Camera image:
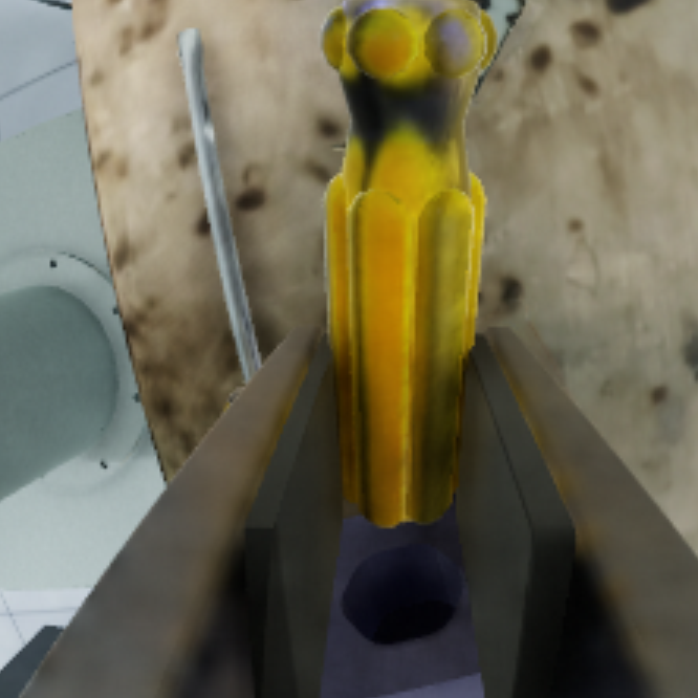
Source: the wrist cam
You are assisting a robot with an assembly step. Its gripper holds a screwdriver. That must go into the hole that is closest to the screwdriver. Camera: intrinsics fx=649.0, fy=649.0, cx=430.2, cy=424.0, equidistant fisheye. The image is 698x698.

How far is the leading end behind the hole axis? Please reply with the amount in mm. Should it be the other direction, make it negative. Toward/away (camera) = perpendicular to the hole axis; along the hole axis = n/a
+9
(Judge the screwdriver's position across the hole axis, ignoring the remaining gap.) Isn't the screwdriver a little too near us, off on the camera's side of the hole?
No
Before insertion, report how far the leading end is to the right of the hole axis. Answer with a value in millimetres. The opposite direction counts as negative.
+4
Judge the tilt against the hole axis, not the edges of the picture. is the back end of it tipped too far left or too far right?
right
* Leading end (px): (399, 495)
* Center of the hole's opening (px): (401, 591)
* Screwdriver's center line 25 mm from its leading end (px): (401, 357)
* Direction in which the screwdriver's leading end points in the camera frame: [-0.04, 0.79, 0.61]
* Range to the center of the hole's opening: 10.2 cm
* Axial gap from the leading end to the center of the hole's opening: 11 mm
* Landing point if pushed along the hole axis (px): (414, 541)
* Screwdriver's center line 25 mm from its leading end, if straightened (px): (358, 360)
